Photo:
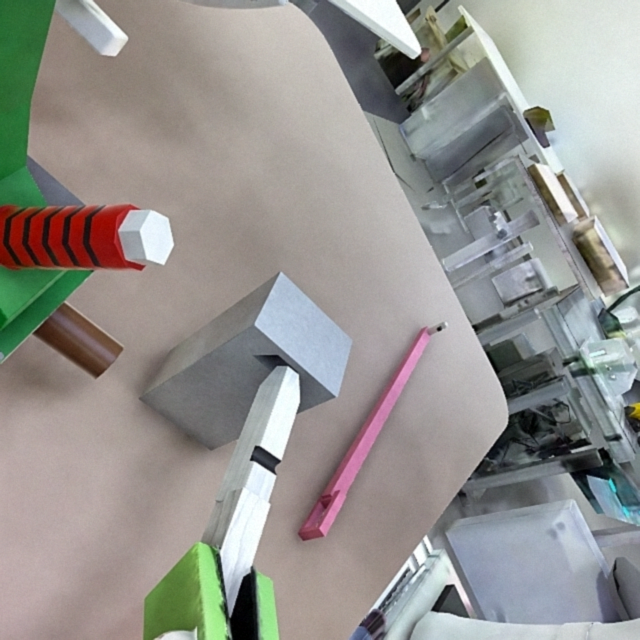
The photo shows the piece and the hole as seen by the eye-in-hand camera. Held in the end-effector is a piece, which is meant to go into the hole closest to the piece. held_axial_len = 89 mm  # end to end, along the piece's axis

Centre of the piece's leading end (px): (288, 370)
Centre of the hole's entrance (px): (275, 364)
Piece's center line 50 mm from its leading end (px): (248, 483)
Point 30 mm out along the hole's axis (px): (251, 422)
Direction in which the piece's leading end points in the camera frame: [0.23, -0.70, 0.68]
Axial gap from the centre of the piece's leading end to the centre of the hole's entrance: 2 mm
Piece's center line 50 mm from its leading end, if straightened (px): (246, 479)
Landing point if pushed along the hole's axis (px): (289, 366)
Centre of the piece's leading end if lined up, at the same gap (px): (274, 367)
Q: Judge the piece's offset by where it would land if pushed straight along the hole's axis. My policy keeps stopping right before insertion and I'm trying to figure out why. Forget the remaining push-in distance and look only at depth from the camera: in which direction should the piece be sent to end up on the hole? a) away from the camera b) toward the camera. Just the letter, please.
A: a
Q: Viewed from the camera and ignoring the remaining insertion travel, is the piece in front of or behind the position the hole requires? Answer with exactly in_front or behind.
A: in_front
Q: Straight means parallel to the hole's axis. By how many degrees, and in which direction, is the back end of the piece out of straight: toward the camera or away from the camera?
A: 3°, away from the camera
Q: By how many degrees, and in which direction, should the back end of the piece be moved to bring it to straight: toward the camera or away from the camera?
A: 3°, toward the camera
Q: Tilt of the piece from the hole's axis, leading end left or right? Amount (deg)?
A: Left, 1°
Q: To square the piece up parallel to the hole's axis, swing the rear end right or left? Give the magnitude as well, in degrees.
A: Left, 1°
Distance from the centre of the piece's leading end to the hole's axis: 6 mm
